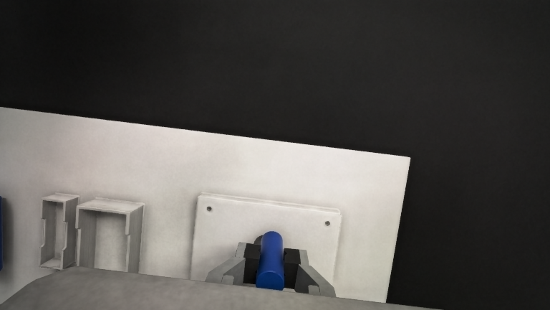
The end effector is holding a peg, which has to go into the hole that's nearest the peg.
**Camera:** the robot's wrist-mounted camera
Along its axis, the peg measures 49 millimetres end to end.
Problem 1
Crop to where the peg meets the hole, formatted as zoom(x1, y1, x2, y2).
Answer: zoom(220, 200, 330, 310)
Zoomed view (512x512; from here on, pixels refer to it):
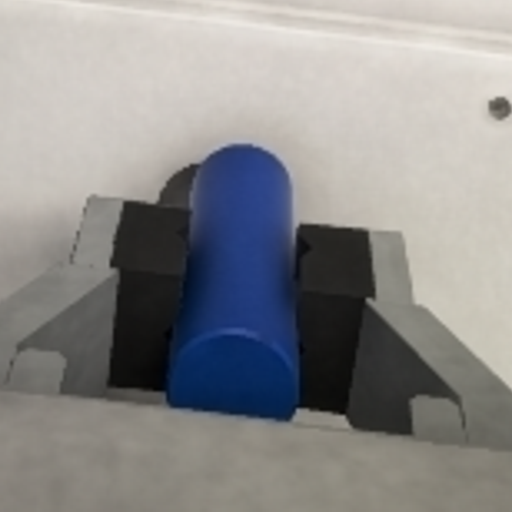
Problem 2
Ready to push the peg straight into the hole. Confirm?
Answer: No. Swing the peg's tail end 4° towards the camera, pivoting on its leading end. Shift the peg 5 mm left and 7 mm away from the camera. Then guide it straight in.
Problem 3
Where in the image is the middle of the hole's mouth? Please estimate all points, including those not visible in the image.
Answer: [208, 214]
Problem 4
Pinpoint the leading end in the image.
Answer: [242, 190]
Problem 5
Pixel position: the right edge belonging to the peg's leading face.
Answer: [292, 194]
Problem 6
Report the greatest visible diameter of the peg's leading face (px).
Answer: 101 px
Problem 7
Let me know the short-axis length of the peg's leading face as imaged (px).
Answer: 94 px
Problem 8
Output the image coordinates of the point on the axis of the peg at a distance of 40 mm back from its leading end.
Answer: [234, 345]
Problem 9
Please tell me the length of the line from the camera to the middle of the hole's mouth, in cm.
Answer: 20.9 cm
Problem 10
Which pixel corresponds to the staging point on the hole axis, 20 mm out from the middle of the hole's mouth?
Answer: [201, 274]
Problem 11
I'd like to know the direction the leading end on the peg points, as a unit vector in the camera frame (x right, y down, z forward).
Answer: [0.01, -0.16, 0.99]
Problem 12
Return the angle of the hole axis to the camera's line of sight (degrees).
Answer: 25°
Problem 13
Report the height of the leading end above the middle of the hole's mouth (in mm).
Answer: 6 mm
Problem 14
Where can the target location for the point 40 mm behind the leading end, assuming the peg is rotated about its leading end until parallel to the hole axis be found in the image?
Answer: [234, 325]
